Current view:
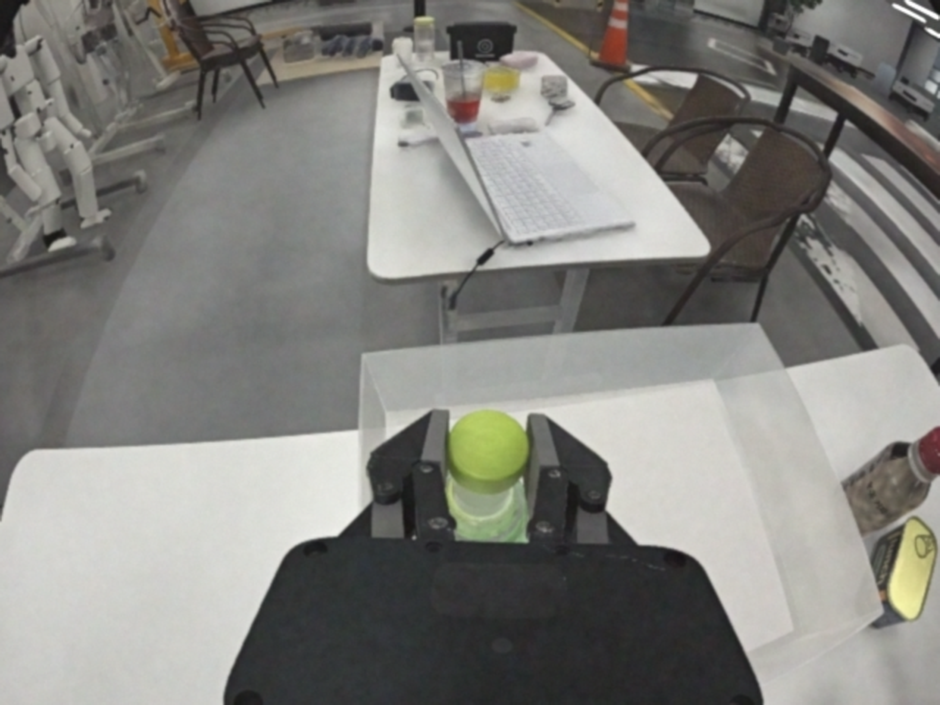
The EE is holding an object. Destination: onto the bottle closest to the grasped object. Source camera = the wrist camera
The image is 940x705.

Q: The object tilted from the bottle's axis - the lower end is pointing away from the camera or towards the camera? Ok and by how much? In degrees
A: 1 degree towards

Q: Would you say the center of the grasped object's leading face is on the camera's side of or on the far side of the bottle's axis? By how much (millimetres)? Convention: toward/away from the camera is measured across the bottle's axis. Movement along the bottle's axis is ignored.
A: 2.9 mm to the camera's side

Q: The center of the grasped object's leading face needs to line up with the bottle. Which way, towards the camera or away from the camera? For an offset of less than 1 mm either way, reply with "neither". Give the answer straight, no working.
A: Away

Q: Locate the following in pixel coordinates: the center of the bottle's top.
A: [482, 481]

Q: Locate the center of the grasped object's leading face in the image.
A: [486, 458]

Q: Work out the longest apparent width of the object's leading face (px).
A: 80

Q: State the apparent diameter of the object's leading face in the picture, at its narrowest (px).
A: 71

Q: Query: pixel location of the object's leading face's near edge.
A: [482, 495]

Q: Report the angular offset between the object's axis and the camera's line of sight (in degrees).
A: 26

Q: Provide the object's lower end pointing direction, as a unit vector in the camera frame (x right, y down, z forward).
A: [-0.02, 0.63, 0.78]

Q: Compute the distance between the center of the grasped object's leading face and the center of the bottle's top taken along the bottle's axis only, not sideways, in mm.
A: 30.2

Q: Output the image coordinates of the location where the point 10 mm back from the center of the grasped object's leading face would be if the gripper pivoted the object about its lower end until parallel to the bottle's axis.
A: [488, 446]

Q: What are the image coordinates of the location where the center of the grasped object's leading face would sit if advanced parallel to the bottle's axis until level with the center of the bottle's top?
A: [482, 487]

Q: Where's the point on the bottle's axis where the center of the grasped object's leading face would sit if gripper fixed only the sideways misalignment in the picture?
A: [485, 451]

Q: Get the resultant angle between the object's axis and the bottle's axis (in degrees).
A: 1
